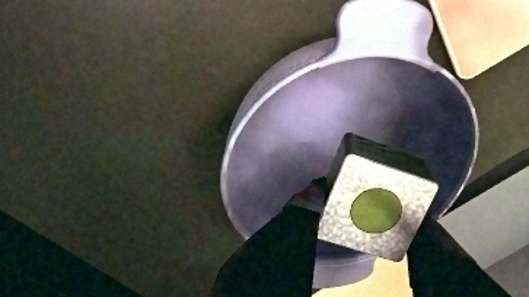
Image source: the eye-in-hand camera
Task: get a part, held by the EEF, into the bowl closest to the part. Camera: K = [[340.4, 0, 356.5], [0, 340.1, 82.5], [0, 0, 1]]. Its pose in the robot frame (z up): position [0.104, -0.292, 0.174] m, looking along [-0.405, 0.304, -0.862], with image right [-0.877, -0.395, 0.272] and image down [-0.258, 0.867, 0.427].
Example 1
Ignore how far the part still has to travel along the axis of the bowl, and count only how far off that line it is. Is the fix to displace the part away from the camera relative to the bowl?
Yes
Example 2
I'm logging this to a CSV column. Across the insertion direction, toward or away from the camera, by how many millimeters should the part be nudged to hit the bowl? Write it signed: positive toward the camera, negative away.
-1.4
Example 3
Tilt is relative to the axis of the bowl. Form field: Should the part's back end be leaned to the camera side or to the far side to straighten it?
The back end should be leaned 15° to the far side.
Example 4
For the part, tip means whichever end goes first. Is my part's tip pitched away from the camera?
Yes.
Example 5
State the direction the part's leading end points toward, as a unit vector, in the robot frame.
[-0.26, 0.11, -0.96]
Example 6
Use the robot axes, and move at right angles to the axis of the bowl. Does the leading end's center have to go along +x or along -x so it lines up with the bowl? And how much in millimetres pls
0.6 mm +x
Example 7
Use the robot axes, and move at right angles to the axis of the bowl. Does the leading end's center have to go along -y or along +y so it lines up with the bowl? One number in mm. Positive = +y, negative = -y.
2.5
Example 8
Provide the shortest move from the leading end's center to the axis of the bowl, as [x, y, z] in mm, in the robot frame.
[0.6, 2.5, 0.0]
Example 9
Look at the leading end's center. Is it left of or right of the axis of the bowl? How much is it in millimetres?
2.2 mm right
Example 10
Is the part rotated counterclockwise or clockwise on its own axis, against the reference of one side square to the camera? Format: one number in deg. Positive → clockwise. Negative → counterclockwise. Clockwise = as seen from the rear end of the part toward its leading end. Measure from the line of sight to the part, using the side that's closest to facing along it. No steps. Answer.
33
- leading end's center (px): (369, 181)
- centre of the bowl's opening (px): (361, 175)
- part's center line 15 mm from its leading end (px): (373, 201)
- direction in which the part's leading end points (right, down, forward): [-0.08, -0.25, 0.97]
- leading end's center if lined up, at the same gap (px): (365, 185)
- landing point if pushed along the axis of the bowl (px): (364, 171)
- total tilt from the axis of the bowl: 16°
